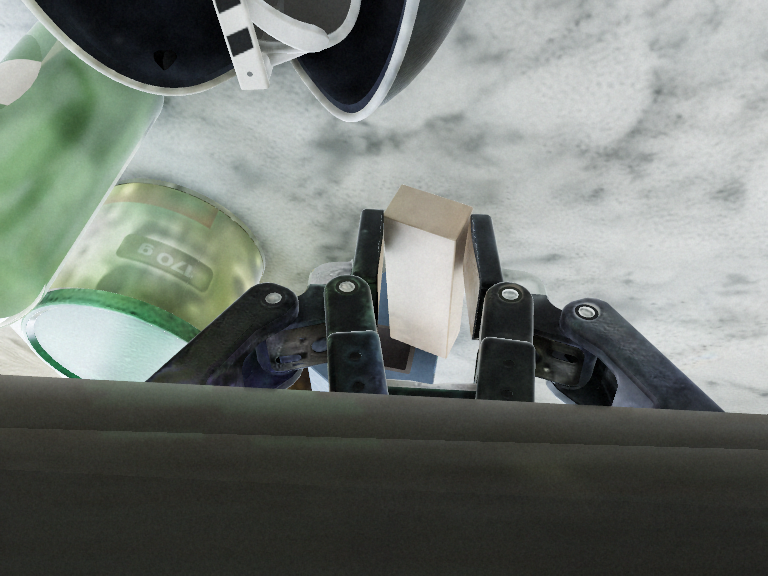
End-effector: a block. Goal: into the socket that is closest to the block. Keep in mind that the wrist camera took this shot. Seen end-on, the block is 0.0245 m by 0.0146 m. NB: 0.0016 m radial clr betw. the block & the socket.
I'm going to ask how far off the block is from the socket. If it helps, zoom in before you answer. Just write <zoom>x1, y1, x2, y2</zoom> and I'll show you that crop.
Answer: <zoom>280, 160, 550, 430</zoom>
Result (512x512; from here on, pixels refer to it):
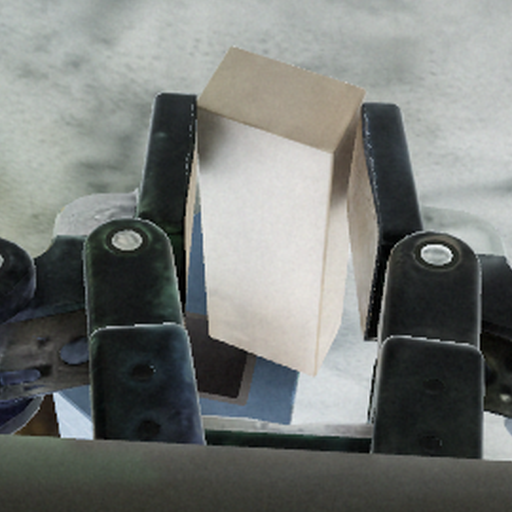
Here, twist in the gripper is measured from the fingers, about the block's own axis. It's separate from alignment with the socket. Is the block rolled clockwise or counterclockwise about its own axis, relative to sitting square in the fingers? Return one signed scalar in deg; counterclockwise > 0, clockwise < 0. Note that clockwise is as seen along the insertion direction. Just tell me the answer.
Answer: -23
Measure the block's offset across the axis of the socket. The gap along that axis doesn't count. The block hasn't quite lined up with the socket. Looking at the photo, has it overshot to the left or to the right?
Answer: It has overshot to the right.
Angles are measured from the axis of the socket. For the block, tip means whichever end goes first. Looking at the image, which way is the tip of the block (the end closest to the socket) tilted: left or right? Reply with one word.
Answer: right
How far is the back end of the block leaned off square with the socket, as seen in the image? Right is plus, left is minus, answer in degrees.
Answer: -3°
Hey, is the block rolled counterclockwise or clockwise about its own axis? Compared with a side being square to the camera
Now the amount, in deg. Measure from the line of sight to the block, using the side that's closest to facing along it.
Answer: Clockwise, 22°
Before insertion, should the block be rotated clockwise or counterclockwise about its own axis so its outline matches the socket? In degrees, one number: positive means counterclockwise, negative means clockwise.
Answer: 13
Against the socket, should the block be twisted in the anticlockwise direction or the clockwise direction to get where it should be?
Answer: anticlockwise
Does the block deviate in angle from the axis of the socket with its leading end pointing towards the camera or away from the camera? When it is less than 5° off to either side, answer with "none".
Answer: none
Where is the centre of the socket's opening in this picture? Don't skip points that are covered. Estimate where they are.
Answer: [183, 351]
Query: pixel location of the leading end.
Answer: [274, 330]
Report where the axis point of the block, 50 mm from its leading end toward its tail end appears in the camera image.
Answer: [278, 190]
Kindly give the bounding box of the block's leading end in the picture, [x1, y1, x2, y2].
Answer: [208, 283, 341, 379]
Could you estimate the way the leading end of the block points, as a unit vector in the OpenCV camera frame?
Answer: [0.04, 0.56, 0.83]
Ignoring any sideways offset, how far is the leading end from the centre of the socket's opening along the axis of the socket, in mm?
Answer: 10.6 mm
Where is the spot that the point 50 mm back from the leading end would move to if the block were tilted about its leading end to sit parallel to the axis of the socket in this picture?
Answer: [293, 187]
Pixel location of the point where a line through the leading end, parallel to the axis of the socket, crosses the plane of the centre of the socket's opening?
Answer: [271, 354]
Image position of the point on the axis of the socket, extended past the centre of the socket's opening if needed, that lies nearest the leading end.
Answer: [183, 326]
